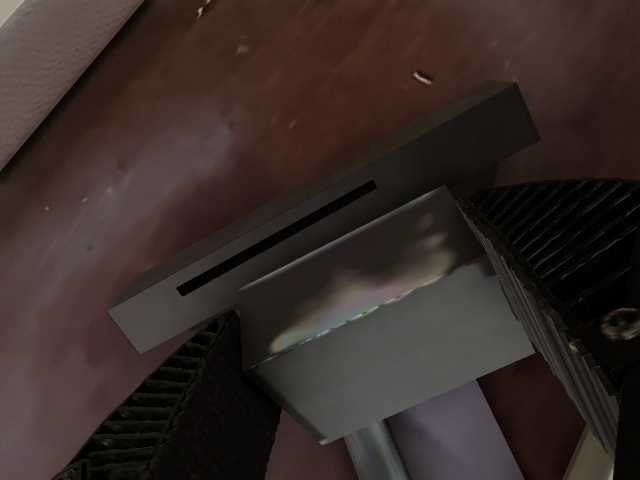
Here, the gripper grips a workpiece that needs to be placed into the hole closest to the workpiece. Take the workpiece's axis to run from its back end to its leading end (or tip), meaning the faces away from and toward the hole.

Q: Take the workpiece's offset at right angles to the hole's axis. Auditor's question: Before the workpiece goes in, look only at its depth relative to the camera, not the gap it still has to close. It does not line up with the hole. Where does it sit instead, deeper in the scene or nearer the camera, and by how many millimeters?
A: Nearer the camera, 2 mm

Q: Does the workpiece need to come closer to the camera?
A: No.

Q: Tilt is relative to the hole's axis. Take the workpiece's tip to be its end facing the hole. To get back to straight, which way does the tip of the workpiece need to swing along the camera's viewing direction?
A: Away from the camera

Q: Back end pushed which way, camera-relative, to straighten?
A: Toward the camera.

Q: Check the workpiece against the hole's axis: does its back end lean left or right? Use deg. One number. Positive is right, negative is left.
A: +8

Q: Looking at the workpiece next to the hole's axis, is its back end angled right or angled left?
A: Right
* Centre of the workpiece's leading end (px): (338, 241)
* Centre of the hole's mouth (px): (274, 240)
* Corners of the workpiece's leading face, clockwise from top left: (238, 288), (444, 183), (447, 189), (242, 293)
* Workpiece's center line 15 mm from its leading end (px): (349, 282)
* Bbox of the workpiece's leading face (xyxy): [238, 183, 447, 293]
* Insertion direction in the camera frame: [-0.01, -0.31, 0.95]
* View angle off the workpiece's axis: 39°
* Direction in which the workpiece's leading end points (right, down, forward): [-0.13, -0.61, 0.78]
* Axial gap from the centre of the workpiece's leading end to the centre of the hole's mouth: 4 mm
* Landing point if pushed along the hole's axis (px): (337, 235)
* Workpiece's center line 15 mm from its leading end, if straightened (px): (341, 262)
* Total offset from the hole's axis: 16 mm
